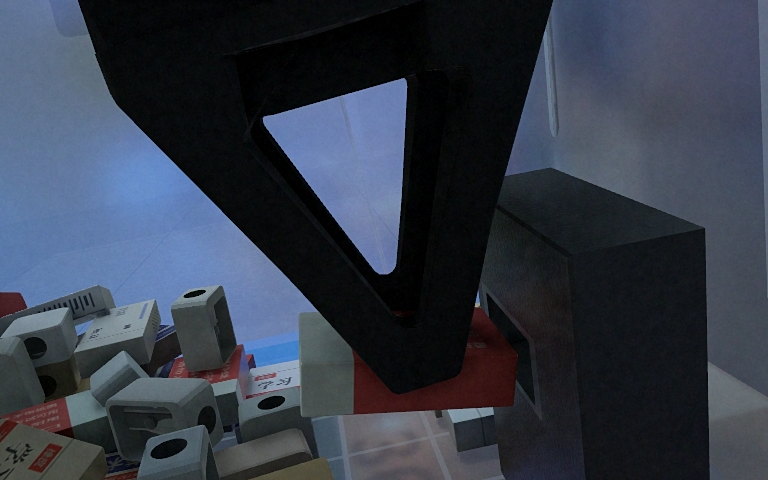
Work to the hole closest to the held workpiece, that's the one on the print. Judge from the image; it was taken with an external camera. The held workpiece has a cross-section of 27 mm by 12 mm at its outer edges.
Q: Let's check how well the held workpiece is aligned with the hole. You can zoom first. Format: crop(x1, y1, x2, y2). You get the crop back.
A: crop(230, 80, 630, 480)
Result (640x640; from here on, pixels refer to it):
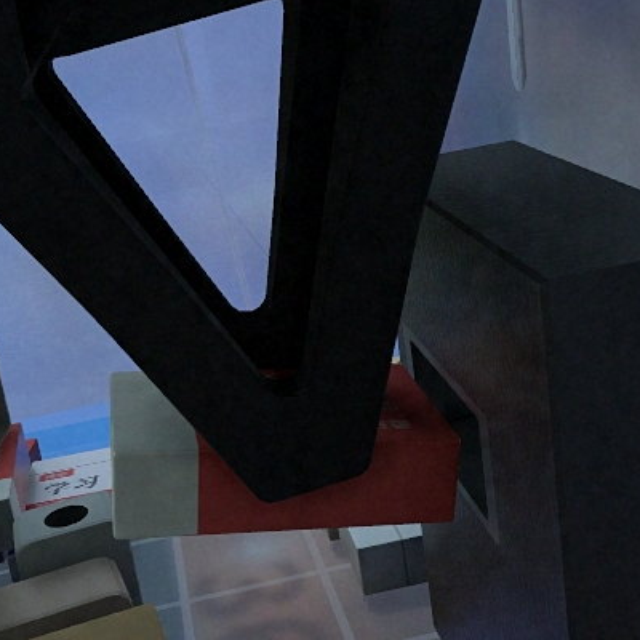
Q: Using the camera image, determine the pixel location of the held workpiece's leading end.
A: (427, 436)
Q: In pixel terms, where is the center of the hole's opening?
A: (445, 422)
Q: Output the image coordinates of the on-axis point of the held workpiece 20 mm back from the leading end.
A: (286, 442)
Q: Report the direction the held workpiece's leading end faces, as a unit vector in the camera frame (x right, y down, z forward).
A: [0.99, -0.01, 0.14]
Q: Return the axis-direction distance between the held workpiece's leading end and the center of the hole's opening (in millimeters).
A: 4 mm
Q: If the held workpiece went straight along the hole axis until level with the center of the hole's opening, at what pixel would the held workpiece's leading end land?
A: (451, 431)
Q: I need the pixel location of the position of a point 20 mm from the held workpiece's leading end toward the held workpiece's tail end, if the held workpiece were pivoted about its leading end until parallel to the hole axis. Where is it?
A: (288, 465)
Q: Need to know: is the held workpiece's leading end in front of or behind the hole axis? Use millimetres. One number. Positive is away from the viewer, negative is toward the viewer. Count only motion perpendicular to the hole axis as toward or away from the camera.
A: -2
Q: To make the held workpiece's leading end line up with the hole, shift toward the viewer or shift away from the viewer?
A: Away
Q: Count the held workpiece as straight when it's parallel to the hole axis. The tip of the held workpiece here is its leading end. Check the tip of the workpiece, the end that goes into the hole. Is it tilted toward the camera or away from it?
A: Away from it
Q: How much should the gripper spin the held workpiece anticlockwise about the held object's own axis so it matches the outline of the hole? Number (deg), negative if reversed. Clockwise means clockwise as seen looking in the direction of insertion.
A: 0
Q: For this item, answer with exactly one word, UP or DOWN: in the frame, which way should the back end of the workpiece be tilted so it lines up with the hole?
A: DOWN
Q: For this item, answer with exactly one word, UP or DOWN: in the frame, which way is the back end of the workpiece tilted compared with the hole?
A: UP
